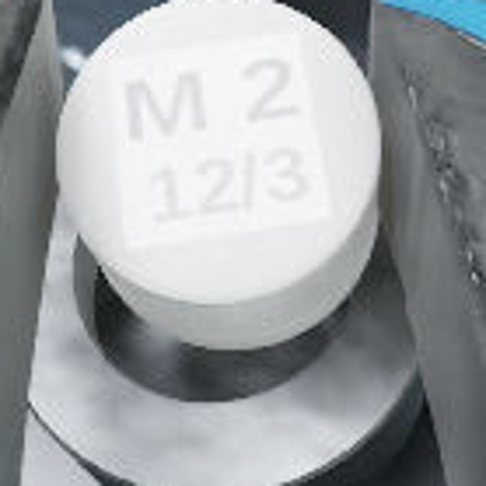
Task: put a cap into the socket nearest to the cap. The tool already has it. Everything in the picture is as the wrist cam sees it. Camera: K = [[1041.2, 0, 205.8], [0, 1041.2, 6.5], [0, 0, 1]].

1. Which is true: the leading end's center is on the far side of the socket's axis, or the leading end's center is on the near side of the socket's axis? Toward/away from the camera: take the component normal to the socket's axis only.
far side
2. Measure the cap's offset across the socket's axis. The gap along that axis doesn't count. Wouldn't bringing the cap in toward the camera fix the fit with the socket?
Yes
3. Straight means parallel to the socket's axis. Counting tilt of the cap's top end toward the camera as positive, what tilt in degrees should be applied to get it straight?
-9°
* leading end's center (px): [232, 199]
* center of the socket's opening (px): [212, 254]
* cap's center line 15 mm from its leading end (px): [223, 166]
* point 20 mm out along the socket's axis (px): [195, 198]
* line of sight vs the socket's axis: 23 degrees
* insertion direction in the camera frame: [0.13, 0.58, 0.81]
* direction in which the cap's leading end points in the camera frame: [0.10, 0.45, 0.89]
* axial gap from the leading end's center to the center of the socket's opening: 13.1 mm
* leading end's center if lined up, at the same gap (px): [201, 219]
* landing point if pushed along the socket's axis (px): [241, 235]
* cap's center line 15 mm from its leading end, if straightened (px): [220, 150]
